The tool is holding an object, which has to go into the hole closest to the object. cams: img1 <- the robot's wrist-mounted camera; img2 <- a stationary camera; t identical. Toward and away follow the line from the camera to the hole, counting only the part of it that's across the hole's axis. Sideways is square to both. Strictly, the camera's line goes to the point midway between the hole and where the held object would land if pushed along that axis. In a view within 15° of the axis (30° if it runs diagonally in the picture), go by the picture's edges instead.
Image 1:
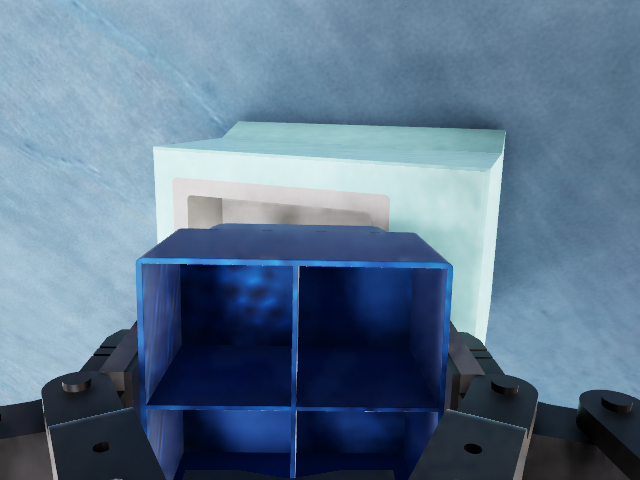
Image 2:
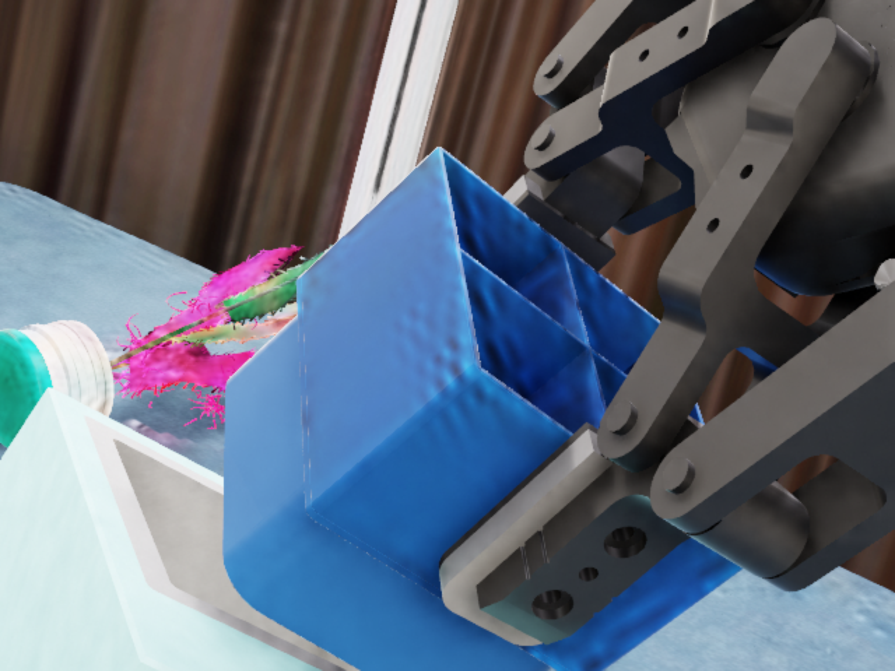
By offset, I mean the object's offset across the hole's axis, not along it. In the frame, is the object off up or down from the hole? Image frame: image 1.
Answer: down
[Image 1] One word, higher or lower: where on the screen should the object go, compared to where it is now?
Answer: higher
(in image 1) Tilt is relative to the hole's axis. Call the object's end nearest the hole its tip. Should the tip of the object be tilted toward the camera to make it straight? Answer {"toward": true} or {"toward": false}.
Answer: {"toward": true}
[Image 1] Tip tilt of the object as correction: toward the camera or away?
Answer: As correction, the tip should be tilted 19° toward the camera.
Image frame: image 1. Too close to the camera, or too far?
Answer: Too close.
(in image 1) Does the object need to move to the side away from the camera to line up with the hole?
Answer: Yes
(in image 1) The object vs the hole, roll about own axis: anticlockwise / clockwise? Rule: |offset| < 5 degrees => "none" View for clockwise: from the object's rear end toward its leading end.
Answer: none
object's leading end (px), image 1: (297, 320)
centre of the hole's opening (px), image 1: (273, 298)
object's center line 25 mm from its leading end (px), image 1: (295, 349)
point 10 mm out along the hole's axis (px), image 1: (260, 307)
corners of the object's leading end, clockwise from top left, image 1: (198, 222), (398, 226), (389, 412), (200, 410)
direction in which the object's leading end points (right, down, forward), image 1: [-0.03, -0.18, 0.98]
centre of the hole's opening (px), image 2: (285, 577)
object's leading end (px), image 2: (350, 546)
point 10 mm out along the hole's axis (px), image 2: (314, 534)
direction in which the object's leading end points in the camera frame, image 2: [-0.70, 0.61, 0.38]
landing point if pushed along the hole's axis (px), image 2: (304, 614)
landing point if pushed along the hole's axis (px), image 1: (314, 304)
